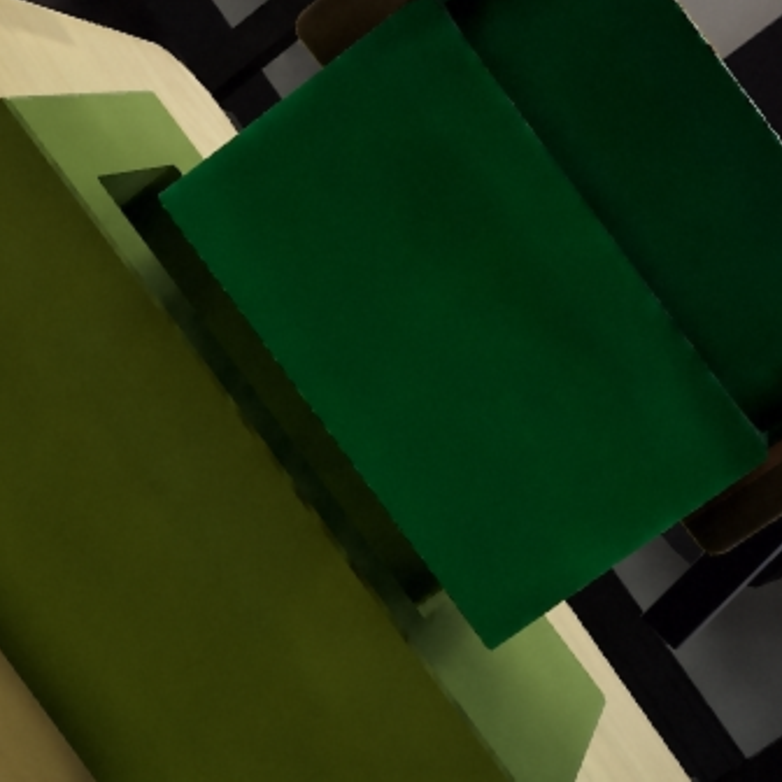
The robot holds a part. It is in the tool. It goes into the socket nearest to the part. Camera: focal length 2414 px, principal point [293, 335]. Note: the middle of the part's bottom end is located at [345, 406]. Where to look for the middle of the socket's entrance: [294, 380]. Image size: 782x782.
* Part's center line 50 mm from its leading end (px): [695, 150]
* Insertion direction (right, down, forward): [-0.77, 0.59, 0.25]
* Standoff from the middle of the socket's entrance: 7.4 mm
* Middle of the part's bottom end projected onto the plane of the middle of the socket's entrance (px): [296, 442]

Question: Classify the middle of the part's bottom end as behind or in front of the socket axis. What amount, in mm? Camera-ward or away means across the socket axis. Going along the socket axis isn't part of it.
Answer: In front, 16.2 mm

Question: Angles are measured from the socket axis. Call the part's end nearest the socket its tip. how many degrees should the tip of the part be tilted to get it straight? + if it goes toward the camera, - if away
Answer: -2°

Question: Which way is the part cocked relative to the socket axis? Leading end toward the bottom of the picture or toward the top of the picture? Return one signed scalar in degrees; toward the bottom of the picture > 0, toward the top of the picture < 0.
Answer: -1

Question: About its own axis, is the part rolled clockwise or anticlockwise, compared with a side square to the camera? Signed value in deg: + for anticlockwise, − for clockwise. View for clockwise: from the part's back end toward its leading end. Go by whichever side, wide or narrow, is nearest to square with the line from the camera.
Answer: 0

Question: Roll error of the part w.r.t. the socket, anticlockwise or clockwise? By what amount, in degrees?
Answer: Anticlockwise, 1°
